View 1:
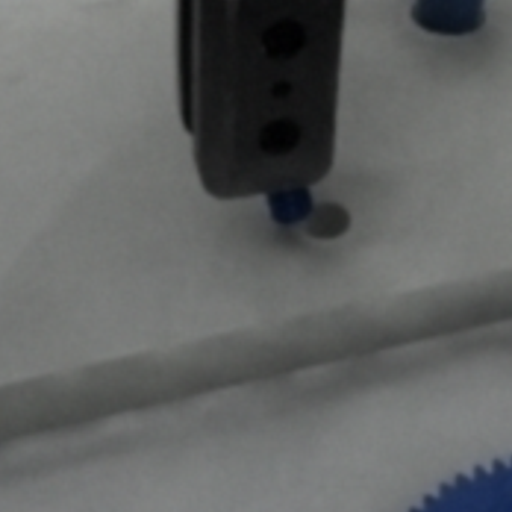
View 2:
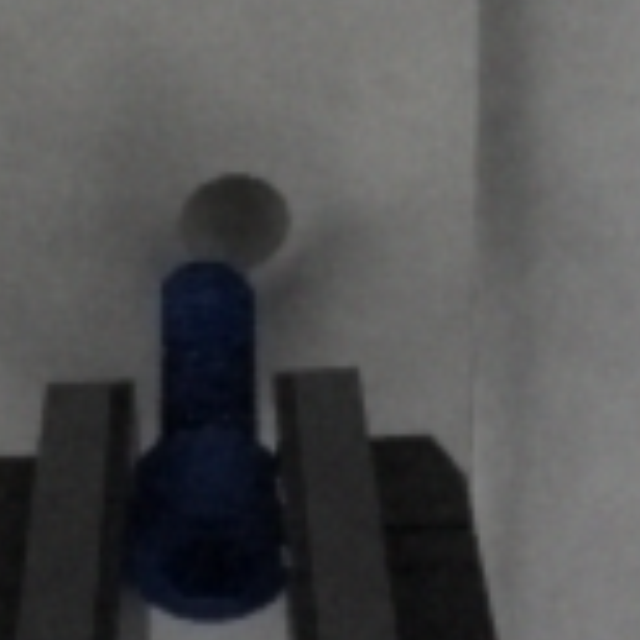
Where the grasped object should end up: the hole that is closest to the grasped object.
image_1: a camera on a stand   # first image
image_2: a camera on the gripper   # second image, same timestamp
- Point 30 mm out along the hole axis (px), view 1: [324, 80]
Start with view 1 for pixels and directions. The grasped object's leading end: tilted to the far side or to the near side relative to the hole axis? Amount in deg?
Near side, 4 degrees
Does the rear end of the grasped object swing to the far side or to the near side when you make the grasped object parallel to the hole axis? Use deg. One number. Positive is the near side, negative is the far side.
4
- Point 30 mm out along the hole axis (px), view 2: [286, 475]
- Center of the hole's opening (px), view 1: [325, 219]
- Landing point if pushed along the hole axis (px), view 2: [206, 283]
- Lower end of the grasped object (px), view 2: [207, 292]
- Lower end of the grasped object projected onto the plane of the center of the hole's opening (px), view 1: [293, 216]
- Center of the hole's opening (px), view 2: [233, 225]
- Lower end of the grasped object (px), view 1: [292, 211]
